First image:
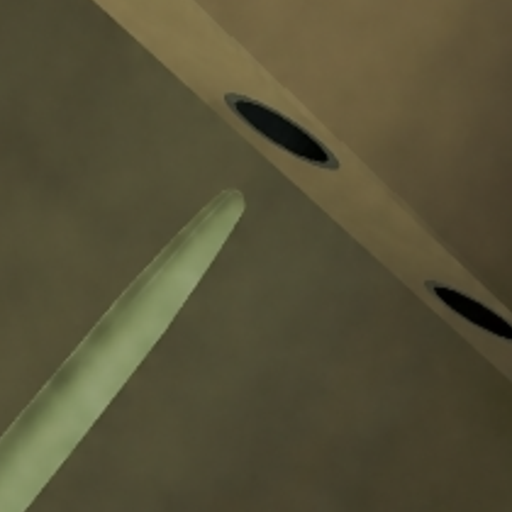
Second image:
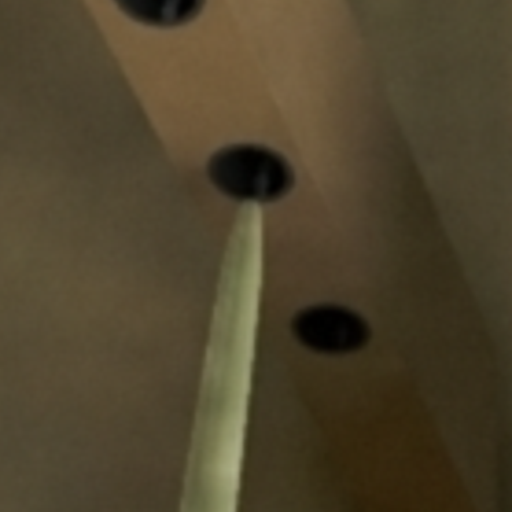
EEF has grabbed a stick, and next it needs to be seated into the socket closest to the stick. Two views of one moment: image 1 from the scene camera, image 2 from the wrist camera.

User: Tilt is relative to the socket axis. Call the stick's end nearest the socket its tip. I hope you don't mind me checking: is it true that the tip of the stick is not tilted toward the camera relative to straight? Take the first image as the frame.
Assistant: Yes
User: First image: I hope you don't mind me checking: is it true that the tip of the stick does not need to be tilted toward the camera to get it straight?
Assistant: No
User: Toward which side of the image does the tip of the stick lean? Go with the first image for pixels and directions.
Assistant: Right
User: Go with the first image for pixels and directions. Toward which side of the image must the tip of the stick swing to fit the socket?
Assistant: Left
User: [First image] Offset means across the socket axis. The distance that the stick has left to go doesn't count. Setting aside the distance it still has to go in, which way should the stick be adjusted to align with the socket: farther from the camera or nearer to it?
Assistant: Farther
